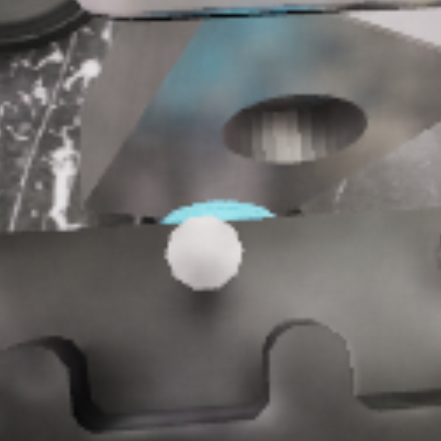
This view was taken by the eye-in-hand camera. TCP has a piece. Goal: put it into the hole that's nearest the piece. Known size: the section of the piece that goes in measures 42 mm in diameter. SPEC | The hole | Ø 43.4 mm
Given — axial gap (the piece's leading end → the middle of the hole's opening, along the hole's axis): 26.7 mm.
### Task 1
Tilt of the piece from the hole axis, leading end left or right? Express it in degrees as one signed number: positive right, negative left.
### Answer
-0.6
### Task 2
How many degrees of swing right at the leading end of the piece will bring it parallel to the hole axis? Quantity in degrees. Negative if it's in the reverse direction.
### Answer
+0.6
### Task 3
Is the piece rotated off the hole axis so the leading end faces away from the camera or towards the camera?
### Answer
Away
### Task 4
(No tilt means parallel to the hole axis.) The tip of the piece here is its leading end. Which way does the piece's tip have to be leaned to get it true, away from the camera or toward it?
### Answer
Toward
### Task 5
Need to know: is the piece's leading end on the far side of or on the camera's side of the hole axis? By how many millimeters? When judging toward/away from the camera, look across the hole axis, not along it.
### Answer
Unclear from this view: somewhere between 4 mm to the camera's side and 6 mm to the far side. A closer look or another angle would help.
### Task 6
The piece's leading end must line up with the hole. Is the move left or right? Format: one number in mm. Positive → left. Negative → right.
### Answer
-24
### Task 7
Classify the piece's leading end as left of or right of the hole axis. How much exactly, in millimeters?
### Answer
24 mm left
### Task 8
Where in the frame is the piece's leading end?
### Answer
[218, 224]
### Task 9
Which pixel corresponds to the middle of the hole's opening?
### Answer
[293, 132]
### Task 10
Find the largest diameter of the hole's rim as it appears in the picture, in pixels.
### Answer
146
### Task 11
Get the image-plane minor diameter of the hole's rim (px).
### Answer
67
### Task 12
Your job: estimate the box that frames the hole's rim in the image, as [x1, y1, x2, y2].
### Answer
[221, 94, 367, 162]
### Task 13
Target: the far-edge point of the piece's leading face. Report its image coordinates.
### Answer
[223, 247]
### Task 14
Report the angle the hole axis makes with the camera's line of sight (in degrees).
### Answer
63.8
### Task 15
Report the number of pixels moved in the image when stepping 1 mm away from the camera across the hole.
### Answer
1.5
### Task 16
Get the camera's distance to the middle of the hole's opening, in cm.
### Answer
17.5 cm
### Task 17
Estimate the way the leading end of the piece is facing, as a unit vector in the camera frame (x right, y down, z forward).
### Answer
[-0.07, -0.94, 0.35]
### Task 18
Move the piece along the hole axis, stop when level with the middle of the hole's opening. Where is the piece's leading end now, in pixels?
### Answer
[214, 140]
